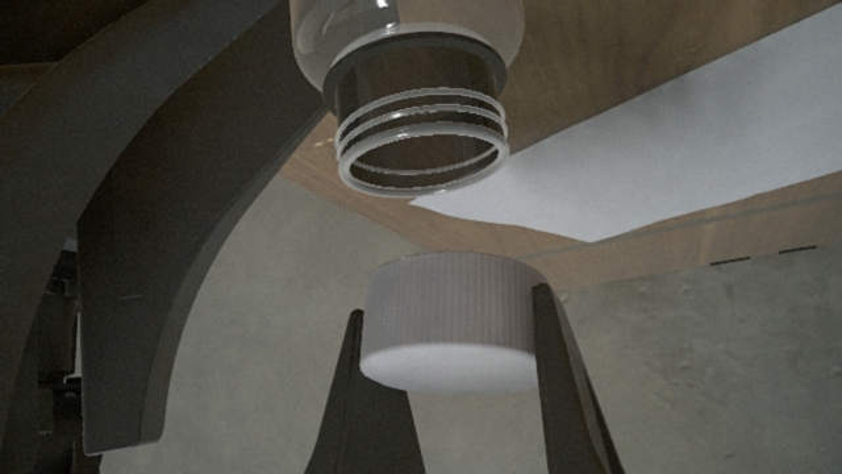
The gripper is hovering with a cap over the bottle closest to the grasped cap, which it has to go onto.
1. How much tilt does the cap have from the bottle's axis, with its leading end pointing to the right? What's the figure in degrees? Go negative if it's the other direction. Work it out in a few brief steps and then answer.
Leading end at [452, 286]
10 mm back along its center line: [451, 334]
If it were straight, that would be at [458, 335]
The difference has a component of 6.7 px to the left
At about 5.05 px/mm, that's 6.7 / 5.05 = 1.3 mm
Its back end leans asin(1.3 / 10) = 7° that way, so its leading end points to the right
So: +7

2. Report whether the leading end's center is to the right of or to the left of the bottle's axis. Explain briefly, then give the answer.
Leading end at [452, 286], bottle at [424, 170]
Gap along the axis ≈ 20.5 mm
Pushed straight on, it lands at [440, 192]
Its miss has a component of 13.4 px to the right
Scale that way ≈ 4.94 px/mm
Offset = 13.4 / 4.94 = 2.7 mm
So: Right

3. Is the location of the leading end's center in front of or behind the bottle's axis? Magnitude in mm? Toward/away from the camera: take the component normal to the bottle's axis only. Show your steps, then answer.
Leading end at [452, 286], bottle at [424, 170]
Gap along the axis ≈ 20.5 mm
Pushed straight on, it lands at [440, 192]
Its miss has a component of 24.4 px away from the viewer
Scale that way ≈ 1.77 px/mm
Offset = 24.4 / 1.77 = 13.8 mm
So: Behind, 13.8 mm

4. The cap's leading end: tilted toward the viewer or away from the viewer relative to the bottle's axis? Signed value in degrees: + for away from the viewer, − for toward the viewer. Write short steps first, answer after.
If it were straight, the cap would be seen about 79° from end-on
It's seen about 68° from end-on
Its back end leans 79 - 68 = 11° toward the viewer, so its leading end points away from the viewer
So: +11
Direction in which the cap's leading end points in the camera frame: [0.04, -0.89, 0.45]
